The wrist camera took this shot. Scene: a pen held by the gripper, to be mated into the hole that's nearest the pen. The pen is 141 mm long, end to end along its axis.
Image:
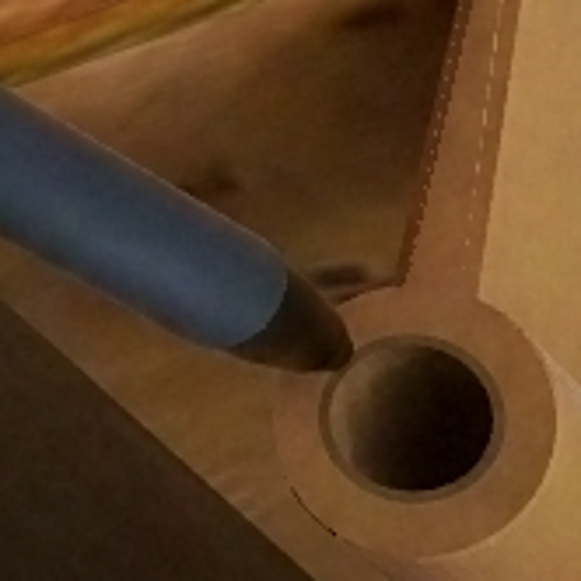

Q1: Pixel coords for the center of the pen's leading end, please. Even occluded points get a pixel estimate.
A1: (337, 353)

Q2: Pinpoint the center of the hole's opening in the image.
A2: (409, 417)

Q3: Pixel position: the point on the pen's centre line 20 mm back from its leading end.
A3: (158, 249)

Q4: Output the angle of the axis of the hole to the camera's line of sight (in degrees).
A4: 28

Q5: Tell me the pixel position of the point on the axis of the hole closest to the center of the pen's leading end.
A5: (392, 402)

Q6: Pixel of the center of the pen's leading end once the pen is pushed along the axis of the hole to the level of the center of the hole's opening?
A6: (354, 368)

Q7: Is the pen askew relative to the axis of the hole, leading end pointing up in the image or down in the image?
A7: down

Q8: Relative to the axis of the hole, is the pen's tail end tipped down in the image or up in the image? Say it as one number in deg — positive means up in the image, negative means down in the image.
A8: 6

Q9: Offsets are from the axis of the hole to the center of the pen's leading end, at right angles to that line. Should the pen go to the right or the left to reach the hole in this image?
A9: The right

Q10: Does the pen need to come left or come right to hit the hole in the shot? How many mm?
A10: Right, 3 mm

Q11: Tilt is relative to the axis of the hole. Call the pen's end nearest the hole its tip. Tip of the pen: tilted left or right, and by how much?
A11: Right by 13°

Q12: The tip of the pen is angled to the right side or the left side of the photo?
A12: It is angled to the right side.

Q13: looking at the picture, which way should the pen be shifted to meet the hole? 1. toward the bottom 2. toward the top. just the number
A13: 1

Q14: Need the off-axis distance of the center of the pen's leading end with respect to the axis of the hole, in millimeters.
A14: 6
